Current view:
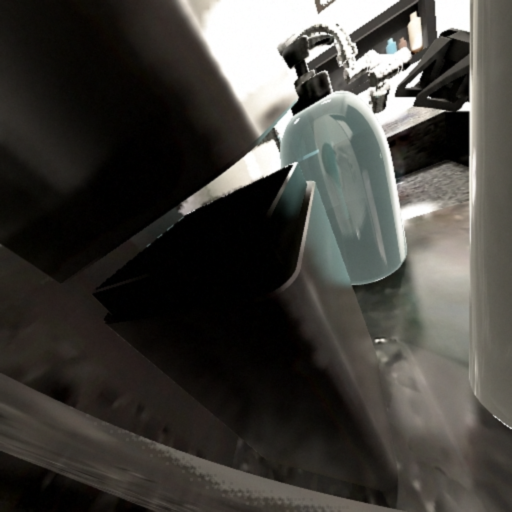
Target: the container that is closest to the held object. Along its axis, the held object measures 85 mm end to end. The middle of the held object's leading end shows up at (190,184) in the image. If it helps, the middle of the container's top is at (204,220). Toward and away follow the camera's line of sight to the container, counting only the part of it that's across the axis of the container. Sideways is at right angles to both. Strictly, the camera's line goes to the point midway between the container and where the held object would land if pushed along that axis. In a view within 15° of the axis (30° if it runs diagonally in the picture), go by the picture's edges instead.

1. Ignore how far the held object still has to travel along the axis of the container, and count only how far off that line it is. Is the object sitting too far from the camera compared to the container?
No

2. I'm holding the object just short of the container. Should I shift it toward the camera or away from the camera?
I should shift it away from the camera.

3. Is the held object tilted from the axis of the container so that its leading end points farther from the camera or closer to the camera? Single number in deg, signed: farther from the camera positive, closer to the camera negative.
0

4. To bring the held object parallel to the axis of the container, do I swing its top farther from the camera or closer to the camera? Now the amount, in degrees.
0°

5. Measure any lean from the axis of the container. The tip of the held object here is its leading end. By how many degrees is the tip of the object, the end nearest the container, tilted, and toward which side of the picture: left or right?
7° to the right

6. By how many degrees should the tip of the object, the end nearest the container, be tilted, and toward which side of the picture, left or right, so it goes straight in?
7° to the left

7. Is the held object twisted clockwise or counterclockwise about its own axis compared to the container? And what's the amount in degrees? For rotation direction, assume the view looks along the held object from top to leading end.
0°

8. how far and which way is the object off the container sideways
2 mm right

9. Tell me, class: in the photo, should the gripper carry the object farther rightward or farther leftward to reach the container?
It should carry it farther leftward.
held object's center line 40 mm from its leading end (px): (64,27)
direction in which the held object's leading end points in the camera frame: [0.55, 0.71, 0.44]
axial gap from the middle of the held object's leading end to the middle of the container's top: 12 mm
